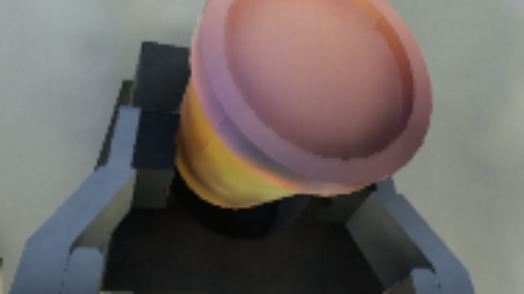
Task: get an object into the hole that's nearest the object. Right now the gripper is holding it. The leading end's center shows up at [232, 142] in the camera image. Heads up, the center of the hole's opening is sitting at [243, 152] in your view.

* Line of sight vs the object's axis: 26°
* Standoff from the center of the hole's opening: 7.2 mm
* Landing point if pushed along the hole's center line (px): [226, 151]
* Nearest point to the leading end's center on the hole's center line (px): [250, 143]
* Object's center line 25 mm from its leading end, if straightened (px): [260, 106]
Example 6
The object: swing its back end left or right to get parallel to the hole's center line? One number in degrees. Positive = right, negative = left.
-3
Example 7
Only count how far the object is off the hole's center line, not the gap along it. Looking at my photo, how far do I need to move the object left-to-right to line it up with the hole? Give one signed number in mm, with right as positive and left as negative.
+5.2 mm
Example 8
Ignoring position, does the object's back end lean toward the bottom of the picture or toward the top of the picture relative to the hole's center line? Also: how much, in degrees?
1° down
